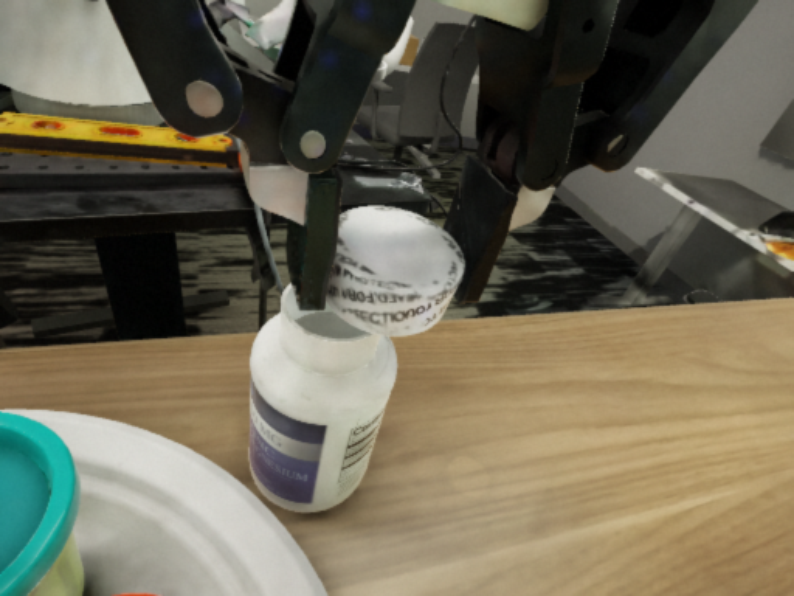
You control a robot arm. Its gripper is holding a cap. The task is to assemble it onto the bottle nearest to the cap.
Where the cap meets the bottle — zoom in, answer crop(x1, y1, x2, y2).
crop(170, 60, 500, 390)
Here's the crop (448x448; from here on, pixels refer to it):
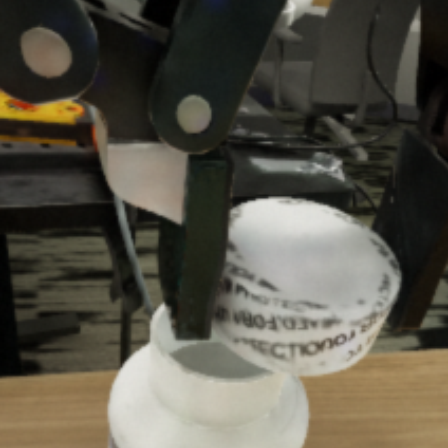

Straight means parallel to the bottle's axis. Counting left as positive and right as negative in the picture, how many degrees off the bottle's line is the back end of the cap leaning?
-3°

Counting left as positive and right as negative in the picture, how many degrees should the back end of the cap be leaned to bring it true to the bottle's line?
3°

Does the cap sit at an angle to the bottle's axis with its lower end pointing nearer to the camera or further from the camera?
Further

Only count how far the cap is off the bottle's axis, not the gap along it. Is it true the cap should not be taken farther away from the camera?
Yes

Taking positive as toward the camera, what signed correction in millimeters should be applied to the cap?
+6.1 mm

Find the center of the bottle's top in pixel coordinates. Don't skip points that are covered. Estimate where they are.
[225, 331]

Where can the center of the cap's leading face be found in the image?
[289, 313]

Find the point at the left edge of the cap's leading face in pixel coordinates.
[203, 291]

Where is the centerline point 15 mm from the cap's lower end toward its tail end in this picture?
[306, 259]

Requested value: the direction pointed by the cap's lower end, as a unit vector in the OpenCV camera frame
[-0.25, 0.71, 0.66]

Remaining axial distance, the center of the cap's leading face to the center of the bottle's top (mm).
3.7 mm

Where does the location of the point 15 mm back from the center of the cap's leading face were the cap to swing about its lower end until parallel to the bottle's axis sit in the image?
[303, 255]

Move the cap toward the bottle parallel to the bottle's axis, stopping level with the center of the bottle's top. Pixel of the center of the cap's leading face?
[286, 326]

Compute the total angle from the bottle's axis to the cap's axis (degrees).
5°

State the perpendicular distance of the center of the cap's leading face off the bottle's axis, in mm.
14.1 mm
